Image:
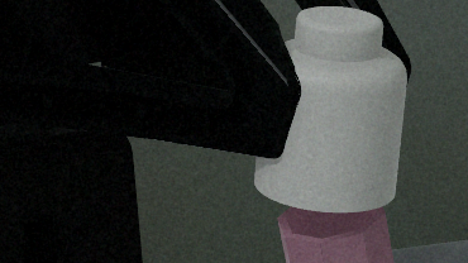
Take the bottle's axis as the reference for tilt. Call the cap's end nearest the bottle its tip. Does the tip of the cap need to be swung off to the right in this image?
Yes.

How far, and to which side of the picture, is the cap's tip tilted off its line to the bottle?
15° to the left

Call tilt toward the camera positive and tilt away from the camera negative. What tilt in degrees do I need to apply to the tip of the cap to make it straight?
-6°
